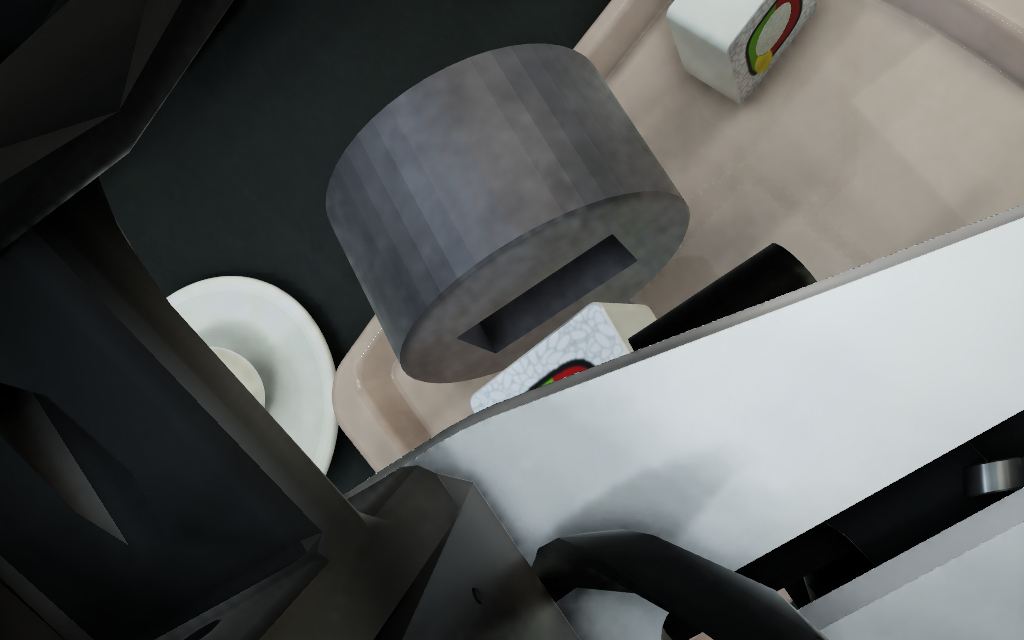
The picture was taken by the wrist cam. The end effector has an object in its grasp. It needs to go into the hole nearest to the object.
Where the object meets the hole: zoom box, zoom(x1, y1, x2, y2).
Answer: zoom(320, 90, 680, 450)
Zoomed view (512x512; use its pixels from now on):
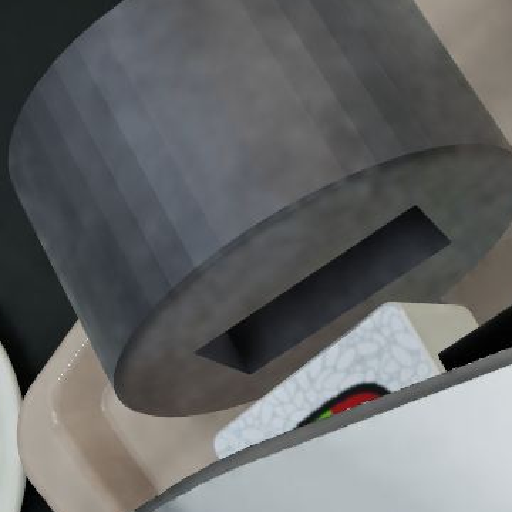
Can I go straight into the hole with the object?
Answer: Not yet. Roll the object 16.4° clockwise, as seen from its tail end. Shift the object 4.3 mm to the right. Then guide it straight in.
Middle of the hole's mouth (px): (326, 296)
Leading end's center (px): (334, 368)
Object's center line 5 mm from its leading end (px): (350, 397)
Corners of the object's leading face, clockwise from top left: (207, 438), (390, 294), (461, 298), (287, 430)
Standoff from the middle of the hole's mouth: 10.4 mm
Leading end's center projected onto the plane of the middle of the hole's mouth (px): (301, 310)
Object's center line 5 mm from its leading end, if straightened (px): (350, 397)
